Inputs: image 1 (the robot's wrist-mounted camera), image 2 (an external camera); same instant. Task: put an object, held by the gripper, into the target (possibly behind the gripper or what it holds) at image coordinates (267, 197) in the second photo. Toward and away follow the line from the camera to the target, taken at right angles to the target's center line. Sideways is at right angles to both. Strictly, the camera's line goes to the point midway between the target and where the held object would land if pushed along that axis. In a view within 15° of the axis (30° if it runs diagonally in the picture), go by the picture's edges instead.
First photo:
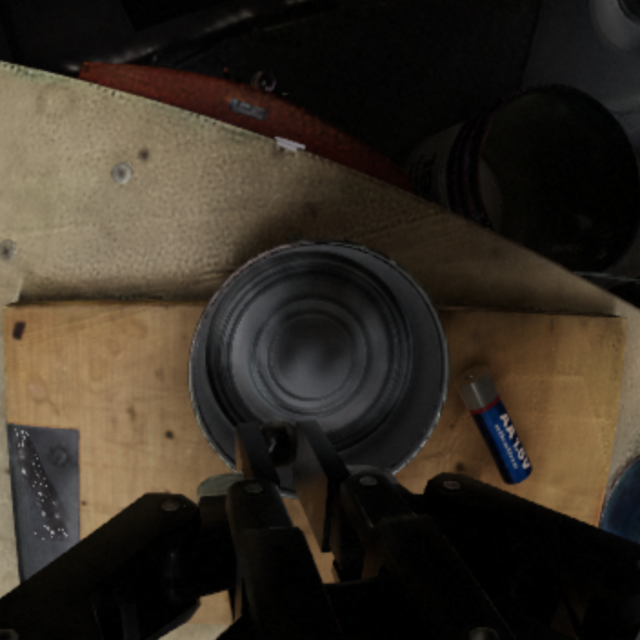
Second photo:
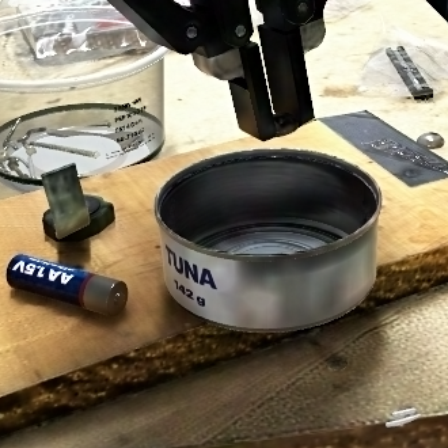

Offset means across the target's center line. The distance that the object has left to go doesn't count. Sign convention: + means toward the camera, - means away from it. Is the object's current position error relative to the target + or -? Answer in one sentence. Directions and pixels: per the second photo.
The error is -.
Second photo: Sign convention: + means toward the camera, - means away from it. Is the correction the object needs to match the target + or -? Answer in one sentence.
The correction is +.
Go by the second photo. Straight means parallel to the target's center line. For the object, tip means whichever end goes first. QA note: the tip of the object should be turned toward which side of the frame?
Left
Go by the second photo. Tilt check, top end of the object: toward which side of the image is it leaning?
Left
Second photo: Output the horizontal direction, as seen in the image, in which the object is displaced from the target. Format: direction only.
right
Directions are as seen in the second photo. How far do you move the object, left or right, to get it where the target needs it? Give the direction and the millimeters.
5.9 mm left
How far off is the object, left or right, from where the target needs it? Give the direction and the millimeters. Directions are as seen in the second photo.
5.9 mm right
